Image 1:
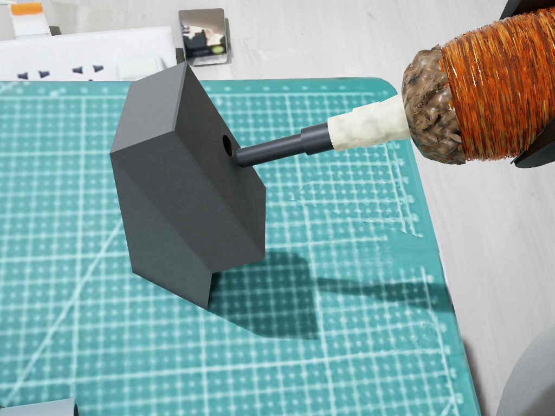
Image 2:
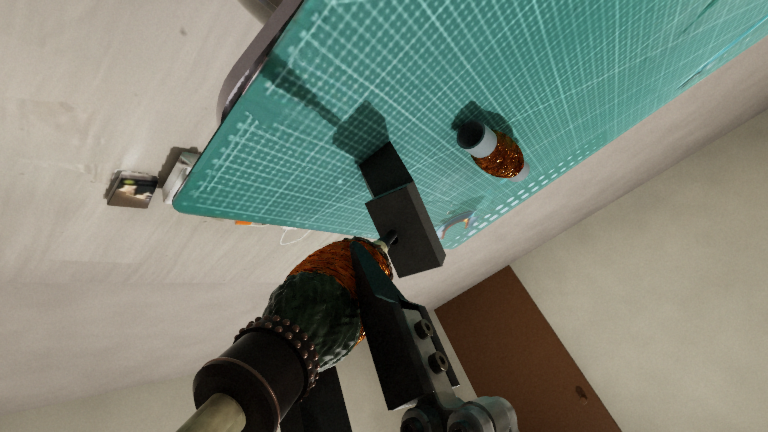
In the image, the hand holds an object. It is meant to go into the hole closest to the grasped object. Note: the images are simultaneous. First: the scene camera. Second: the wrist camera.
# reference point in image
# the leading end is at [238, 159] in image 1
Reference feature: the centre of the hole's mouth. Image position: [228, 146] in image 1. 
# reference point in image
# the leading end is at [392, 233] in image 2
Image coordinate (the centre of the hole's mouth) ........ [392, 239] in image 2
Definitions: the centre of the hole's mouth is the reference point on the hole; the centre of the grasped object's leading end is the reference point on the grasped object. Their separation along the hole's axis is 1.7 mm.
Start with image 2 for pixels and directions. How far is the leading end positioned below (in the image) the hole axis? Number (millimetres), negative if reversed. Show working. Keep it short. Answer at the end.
Leading end at [392, 233], hole at [392, 239]
Gap along the axis ≈ 1.7 mm
Pushed straight in, it lands at [393, 232]
Its miss has a component of 7.0 px up in the image
Scale that way ≈ 1.37 px/mm
Offset = 7.0 / 1.37 = 5.1 mm
Final answer: -5.1
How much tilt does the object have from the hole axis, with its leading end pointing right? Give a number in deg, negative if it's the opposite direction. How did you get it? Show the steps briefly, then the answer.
Leading end at [392, 233]
50 mm back along its center line: [368, 260]
If it were straight, that would be at [365, 264]
The difference has a component of 3.2 px right
At about 1.78 px/mm, that's 3.2 / 1.78 = 1.8 mm
Its tail end leans asin(1.8 / 50) = 2° that way, so its leading end points left
Final answer: -2
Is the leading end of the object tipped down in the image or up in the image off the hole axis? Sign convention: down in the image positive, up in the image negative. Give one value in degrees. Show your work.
Leading end at [392, 233]
50 mm back along its center line: [368, 260]
If it were straight, that would be at [365, 264]
The difference has a component of 4.8 px up in the image
At about 1.73 px/mm, that's 4.8 / 1.73 = 2.8 mm
Its tail end leans asin(2.8 / 50) = 3° that way, so its leading end points down in the image
Final answer: 3
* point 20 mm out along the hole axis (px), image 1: [285, 126]
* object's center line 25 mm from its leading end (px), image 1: [311, 140]
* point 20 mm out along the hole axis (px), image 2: [383, 250]
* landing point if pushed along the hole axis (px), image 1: [233, 160]
